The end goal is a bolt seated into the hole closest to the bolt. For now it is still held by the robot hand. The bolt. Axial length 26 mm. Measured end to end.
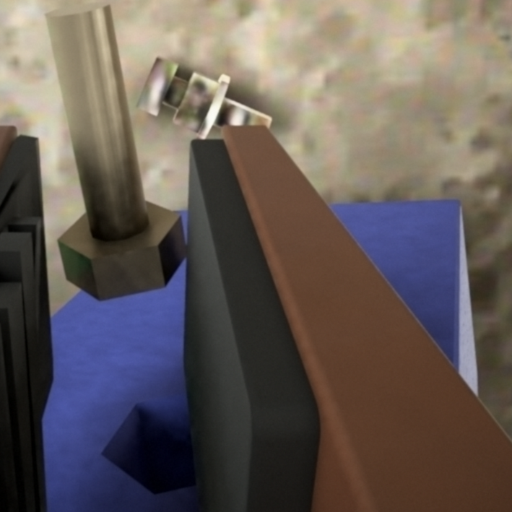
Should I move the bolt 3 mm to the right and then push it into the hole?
Not yet. Tilt the bolt's back end 8° away from the viewer, pivoting on its leading end. Then make that move, and push it straight in.
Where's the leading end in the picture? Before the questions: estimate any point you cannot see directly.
[127, 267]
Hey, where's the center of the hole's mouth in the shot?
[187, 434]
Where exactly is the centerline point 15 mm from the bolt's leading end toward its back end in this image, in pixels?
[99, 126]
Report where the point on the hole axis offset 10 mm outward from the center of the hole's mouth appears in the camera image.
[171, 349]
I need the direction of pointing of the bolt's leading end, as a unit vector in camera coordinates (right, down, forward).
[0.16, 0.93, 0.33]
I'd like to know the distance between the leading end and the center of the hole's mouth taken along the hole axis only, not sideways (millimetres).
20 mm
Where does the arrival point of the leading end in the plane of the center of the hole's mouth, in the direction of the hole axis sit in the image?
[161, 439]
